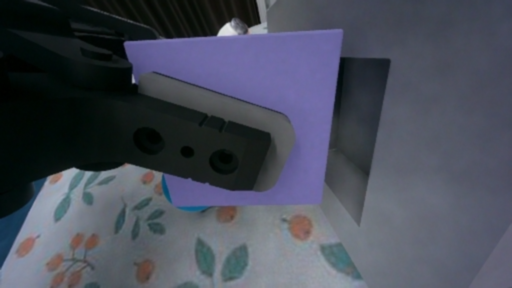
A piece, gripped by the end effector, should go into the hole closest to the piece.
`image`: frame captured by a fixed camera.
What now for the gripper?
Swing the piece's back end 6° toward the bottom of the picture and 7° to the near side, pivoting on its leading end. Move the piece 8.1 mm toward the bottom of the picture and 1.7 mm to the near side. Then guide it straight in.
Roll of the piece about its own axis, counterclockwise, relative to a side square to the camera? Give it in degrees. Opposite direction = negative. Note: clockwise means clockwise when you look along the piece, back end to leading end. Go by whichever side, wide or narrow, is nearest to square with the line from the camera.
-16
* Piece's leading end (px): [310, 109]
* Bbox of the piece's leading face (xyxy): [296, 28, 344, 205]
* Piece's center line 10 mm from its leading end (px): [284, 110]
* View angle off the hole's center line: 65°
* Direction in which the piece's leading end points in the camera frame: [1.00, -0.03, -0.05]
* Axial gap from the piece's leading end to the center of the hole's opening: 5.5 mm
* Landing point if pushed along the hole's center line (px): [323, 108]
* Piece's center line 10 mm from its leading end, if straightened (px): [285, 113]
